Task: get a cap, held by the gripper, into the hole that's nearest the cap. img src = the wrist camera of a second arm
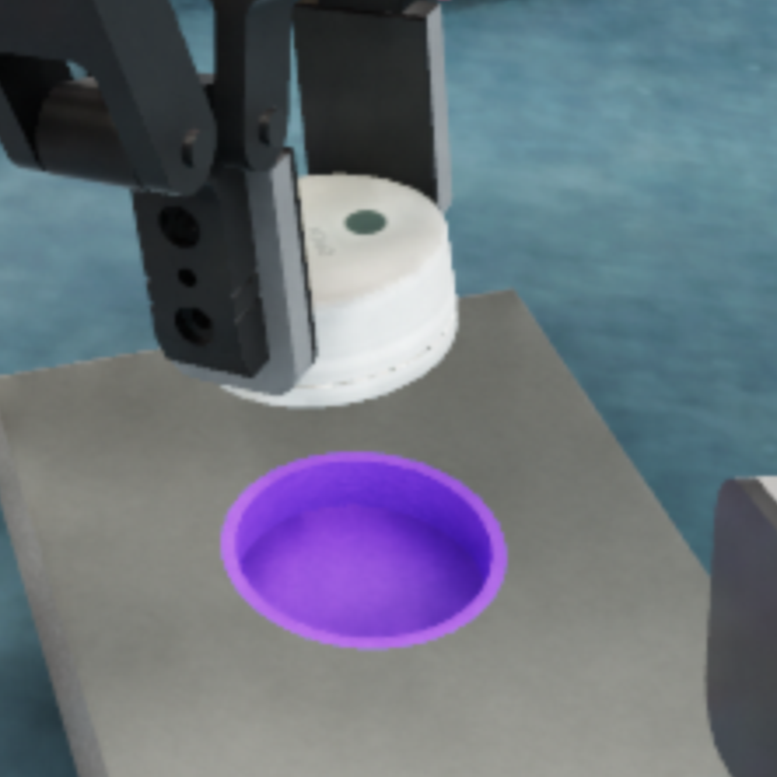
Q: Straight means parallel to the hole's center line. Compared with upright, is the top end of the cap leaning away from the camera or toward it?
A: away
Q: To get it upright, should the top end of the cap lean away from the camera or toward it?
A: toward
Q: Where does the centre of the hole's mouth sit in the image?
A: (362, 544)
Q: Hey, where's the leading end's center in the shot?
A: (325, 333)
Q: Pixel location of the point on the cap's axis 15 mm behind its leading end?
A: (314, 250)
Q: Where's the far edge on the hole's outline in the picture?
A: (366, 461)
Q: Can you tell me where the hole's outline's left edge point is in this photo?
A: (235, 536)
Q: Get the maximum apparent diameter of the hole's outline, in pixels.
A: 257 px
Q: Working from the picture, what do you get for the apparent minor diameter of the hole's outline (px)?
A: 175 px
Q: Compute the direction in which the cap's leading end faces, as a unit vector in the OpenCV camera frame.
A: [0.16, 0.84, 0.52]
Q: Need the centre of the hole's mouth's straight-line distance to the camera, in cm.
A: 33.9 cm
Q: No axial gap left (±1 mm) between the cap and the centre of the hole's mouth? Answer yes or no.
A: No
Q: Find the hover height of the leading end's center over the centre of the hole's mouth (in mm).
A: 43.0 mm
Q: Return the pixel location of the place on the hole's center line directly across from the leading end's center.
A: (375, 341)
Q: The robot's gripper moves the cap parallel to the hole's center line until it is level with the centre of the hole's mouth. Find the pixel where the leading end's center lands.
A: (316, 536)
